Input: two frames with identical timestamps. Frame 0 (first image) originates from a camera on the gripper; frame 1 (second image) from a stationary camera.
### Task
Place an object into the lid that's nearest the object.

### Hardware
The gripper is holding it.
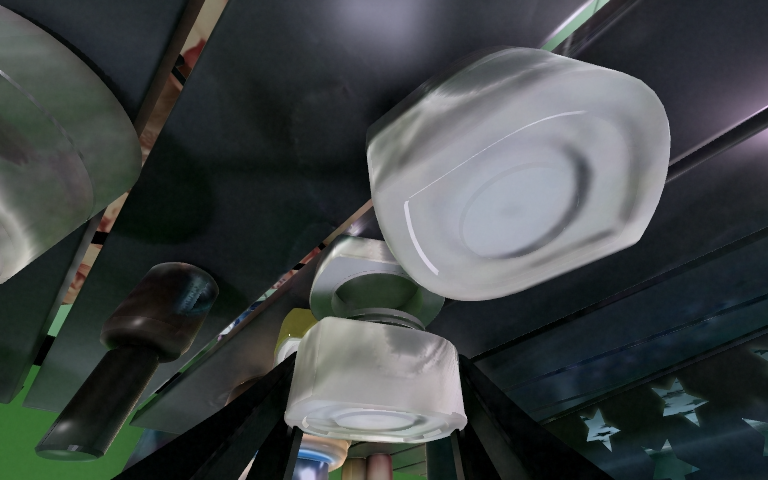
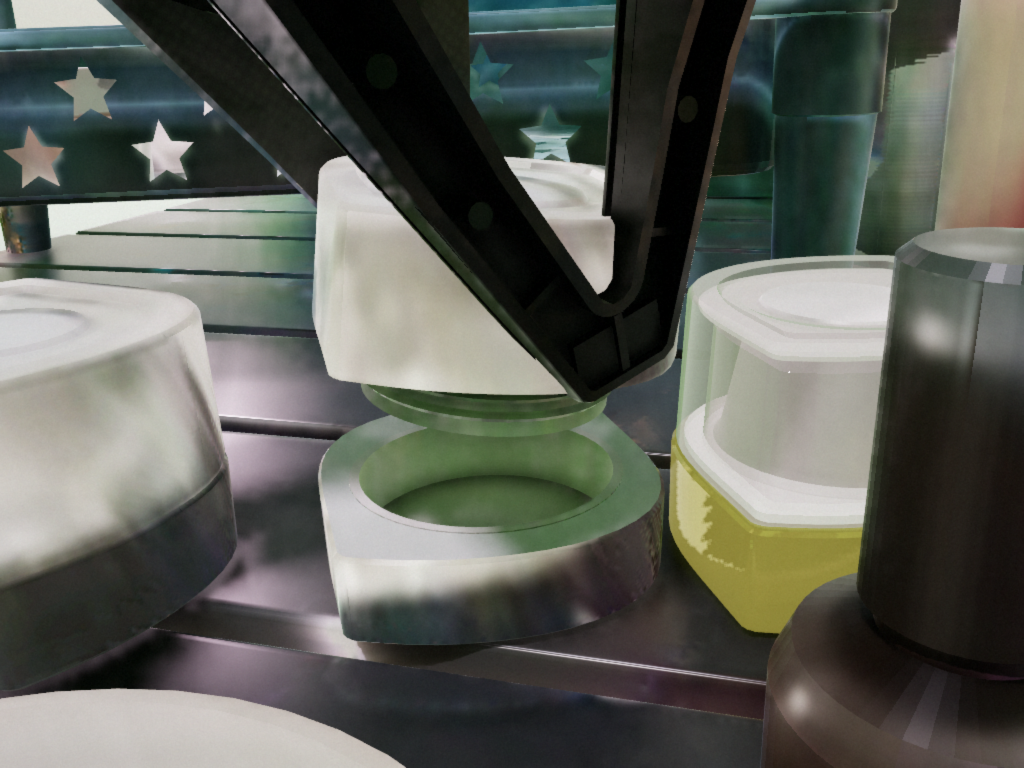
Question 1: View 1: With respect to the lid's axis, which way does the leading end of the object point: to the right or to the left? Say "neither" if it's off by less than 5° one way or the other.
neither
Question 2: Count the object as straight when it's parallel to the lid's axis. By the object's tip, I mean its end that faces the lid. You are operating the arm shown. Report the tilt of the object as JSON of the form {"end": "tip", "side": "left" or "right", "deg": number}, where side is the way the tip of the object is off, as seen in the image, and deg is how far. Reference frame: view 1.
{"end": "tip", "side": "right", "deg": 4}
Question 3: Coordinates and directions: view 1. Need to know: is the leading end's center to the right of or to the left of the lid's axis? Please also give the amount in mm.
Left, 0.4 mm
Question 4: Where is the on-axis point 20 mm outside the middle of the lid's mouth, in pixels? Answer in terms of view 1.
[379, 351]
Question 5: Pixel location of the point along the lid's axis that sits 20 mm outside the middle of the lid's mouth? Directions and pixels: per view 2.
[481, 337]
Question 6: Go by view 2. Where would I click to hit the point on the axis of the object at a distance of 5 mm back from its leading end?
[487, 354]
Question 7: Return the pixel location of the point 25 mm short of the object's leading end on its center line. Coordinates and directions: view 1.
[375, 408]
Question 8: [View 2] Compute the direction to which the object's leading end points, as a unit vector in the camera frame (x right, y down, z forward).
[-0.08, 0.93, 0.35]
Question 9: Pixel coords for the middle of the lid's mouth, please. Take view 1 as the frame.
[377, 305]
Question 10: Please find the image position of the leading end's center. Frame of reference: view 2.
[484, 387]
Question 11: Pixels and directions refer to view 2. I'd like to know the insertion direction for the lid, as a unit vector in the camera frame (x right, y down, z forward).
[0.03, 0.94, 0.33]
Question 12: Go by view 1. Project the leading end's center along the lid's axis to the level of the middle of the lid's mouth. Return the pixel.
[376, 305]
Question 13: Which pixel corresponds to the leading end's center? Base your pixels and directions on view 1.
[377, 332]
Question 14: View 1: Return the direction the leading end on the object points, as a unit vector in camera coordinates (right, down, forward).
[0.02, -0.70, 0.71]
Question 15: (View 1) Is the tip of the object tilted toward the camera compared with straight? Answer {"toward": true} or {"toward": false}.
{"toward": true}
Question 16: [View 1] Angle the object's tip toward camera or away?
away
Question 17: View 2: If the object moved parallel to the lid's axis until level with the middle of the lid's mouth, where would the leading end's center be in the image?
[487, 466]
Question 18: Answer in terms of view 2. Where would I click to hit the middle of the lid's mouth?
[486, 465]
